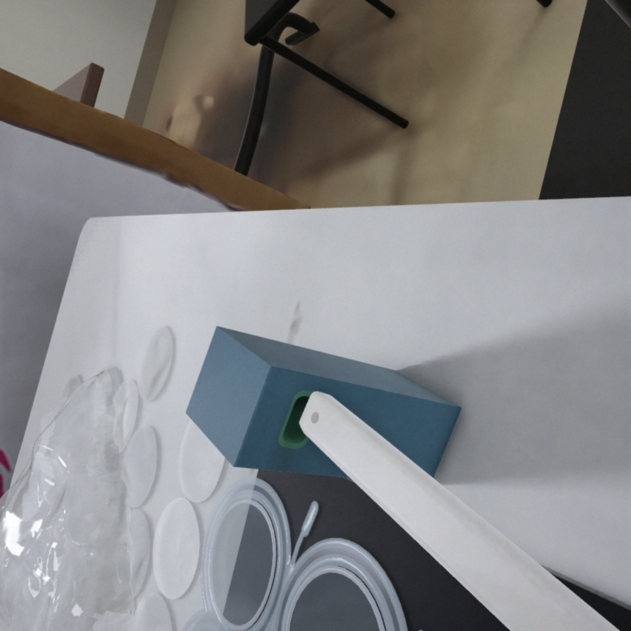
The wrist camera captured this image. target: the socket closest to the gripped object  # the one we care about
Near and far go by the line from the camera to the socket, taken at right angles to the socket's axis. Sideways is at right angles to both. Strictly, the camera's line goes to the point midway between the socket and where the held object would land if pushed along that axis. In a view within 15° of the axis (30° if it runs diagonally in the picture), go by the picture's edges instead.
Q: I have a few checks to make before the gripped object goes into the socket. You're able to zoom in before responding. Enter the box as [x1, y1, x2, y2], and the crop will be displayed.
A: [200, 300, 420, 520]
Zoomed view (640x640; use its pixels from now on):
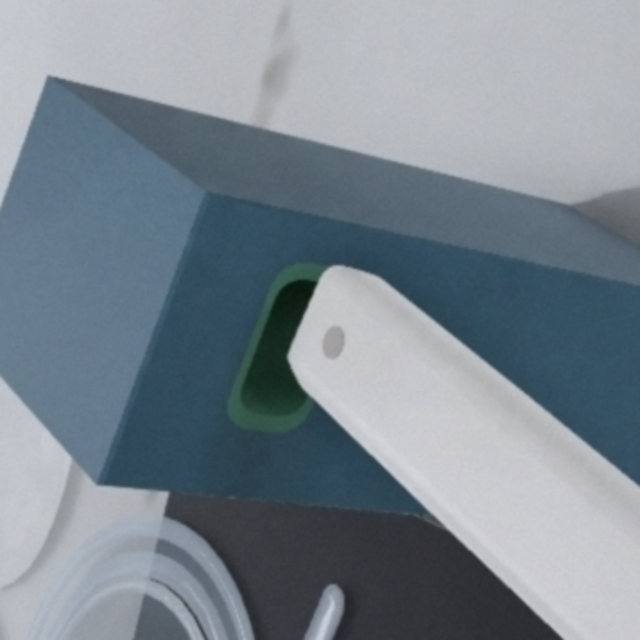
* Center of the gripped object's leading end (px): (319,313)
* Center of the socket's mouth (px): (291,348)
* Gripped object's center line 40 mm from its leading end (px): (584,546)
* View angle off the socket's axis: 41°
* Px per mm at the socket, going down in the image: 10.2
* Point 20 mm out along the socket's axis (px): (405,441)
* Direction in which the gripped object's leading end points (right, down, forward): [-0.50, -0.31, 0.81]
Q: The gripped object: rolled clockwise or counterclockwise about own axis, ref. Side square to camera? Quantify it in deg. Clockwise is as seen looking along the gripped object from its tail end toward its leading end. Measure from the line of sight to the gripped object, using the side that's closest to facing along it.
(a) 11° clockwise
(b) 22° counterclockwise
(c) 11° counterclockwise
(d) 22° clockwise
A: b
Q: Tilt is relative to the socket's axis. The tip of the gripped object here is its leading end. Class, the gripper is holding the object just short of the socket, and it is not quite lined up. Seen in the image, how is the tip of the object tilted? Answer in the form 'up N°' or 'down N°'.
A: up 2°
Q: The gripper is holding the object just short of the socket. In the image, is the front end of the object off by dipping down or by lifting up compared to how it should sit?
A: up
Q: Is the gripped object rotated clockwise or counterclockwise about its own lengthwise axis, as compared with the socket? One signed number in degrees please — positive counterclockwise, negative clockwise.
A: -2
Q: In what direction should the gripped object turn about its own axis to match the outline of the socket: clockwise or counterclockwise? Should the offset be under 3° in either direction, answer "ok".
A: ok
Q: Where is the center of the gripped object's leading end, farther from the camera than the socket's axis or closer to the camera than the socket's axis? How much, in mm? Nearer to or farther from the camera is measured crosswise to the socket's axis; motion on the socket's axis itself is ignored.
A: Closer, 7.9 mm
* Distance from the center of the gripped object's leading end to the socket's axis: 9.0 mm
